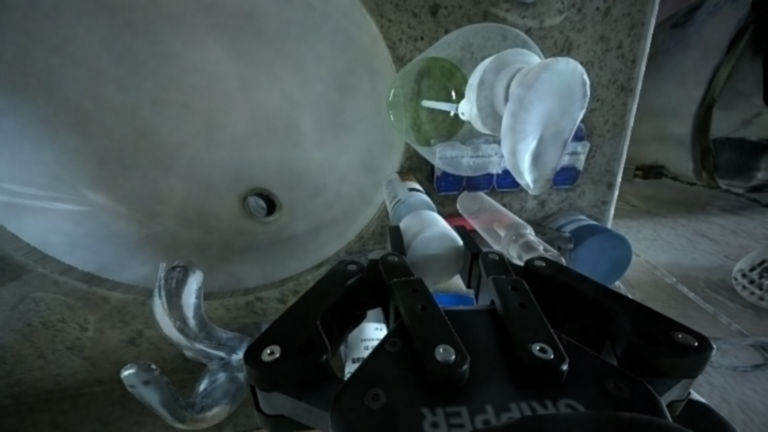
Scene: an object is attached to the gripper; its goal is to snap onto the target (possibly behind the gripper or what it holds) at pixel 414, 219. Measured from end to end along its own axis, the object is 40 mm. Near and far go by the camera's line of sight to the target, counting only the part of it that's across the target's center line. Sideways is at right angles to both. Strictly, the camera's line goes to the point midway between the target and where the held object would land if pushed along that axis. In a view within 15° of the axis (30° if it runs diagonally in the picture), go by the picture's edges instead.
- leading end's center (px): (422, 235)
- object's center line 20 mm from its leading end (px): (427, 245)
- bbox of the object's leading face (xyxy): [396, 210, 448, 259]
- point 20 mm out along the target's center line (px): (419, 231)
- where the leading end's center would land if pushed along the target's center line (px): (416, 222)
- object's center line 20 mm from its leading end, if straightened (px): (429, 250)

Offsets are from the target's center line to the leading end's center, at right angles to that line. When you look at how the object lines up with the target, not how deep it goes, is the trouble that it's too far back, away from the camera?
Yes

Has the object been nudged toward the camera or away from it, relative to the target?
Away from it

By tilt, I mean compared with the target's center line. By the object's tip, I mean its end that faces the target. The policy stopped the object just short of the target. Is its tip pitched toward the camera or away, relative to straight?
Its tip is pitched away from the camera.

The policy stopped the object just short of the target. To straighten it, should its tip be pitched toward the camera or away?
Its tip should be pitched toward the camera.
